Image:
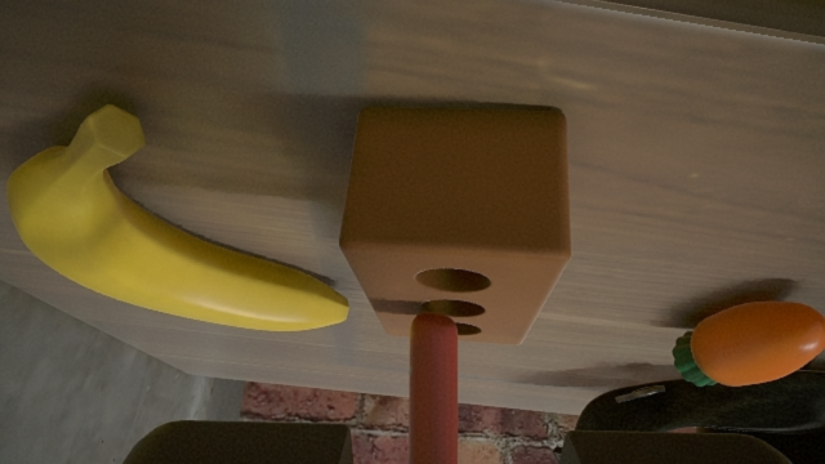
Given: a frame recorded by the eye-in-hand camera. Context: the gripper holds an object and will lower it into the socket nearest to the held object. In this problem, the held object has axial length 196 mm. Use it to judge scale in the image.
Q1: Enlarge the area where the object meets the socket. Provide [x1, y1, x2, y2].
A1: [330, 214, 580, 464]
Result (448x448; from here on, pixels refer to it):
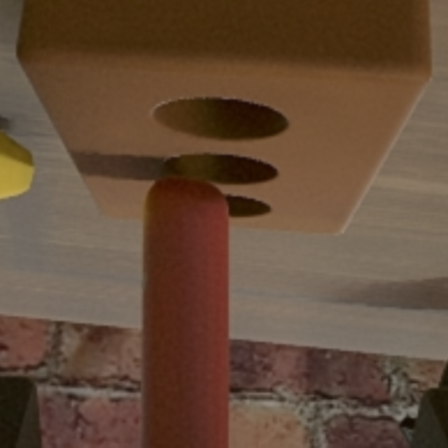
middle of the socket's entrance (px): (220, 169)
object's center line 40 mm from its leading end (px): (165, 422)
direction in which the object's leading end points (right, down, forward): [0.10, -0.90, 0.43]
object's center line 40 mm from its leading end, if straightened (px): (168, 423)
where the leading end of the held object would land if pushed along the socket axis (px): (186, 170)
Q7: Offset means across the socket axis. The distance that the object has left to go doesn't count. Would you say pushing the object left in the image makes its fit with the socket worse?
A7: Yes
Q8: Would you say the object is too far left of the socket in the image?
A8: Yes
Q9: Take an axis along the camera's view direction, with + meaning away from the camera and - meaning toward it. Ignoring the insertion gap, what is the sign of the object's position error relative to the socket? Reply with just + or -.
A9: +
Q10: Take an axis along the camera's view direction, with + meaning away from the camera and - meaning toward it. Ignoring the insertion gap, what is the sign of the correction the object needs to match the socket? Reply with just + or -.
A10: -
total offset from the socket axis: 6.4 mm
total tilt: 2°
